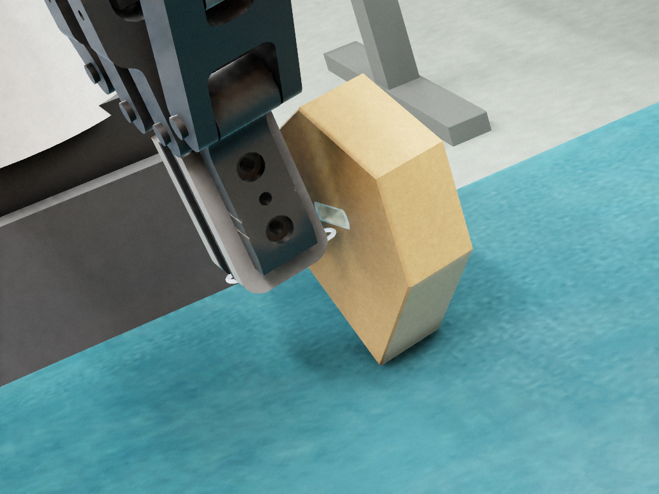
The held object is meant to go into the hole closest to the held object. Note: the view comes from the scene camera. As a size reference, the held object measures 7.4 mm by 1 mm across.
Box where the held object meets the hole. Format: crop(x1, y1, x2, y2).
crop(290, 180, 390, 280)
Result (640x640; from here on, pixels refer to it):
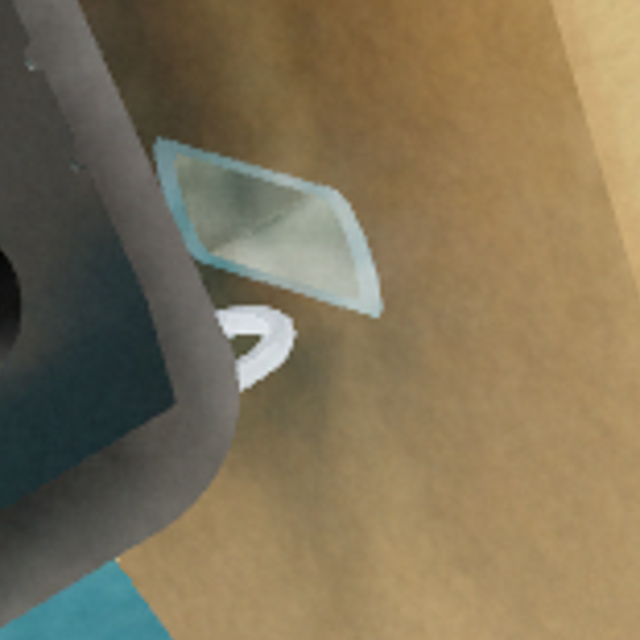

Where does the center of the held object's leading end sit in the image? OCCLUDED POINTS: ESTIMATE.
(284, 318)

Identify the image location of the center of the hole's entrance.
(266, 226)

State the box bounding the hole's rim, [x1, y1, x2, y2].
[174, 156, 359, 297]

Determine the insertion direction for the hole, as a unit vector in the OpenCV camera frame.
[0.77, -0.46, 0.44]

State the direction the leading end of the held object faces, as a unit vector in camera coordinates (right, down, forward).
[0.86, -0.43, 0.28]

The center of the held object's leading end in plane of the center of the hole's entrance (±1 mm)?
yes

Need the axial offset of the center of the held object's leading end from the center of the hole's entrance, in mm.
0.8

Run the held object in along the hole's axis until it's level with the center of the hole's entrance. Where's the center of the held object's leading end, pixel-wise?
(301, 308)

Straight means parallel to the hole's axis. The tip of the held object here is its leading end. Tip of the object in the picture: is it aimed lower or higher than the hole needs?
lower

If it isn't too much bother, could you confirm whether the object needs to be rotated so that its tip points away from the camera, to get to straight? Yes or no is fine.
Yes

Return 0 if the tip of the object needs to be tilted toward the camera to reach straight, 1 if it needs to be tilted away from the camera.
1
